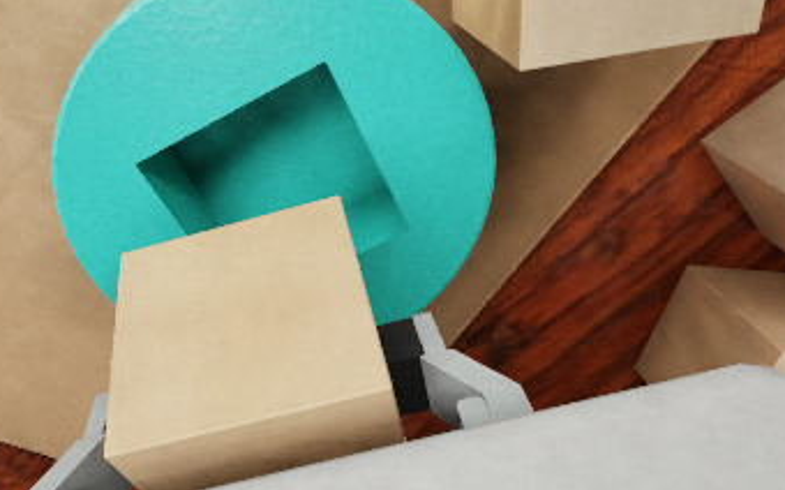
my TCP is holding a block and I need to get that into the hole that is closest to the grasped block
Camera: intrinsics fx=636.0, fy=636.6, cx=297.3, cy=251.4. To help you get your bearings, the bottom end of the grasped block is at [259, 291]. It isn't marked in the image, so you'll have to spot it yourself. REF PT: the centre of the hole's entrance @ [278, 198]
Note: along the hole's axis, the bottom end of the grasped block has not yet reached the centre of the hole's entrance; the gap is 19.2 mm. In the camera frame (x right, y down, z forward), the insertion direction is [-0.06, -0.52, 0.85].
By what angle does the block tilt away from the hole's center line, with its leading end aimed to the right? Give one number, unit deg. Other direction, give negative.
-4
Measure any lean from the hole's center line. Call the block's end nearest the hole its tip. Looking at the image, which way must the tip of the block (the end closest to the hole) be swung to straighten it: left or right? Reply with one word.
right
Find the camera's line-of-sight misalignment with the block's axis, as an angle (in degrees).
50°
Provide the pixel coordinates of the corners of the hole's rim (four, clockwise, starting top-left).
[134, 164], [325, 60], [410, 229], [241, 309]
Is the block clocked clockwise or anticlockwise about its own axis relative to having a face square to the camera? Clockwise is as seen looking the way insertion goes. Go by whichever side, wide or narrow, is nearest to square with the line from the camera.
anticlockwise
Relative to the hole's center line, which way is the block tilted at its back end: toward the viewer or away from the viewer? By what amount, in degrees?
away, 15°
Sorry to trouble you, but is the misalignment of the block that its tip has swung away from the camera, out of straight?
No
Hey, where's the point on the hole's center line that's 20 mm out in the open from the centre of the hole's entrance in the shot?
[281, 230]
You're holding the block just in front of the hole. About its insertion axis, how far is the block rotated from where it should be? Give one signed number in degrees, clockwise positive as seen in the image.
+13°
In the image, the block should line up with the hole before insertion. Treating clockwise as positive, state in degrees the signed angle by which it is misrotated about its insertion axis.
+13°
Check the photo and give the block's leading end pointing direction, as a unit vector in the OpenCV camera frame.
[-0.13, -0.71, 0.69]
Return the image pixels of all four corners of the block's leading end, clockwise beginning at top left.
[120, 252], [339, 193], [372, 322], [196, 367]
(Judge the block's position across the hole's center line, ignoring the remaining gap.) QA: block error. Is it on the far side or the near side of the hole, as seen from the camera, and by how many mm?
Far side, 20.6 mm
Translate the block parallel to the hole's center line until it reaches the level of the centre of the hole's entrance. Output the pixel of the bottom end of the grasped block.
[258, 256]
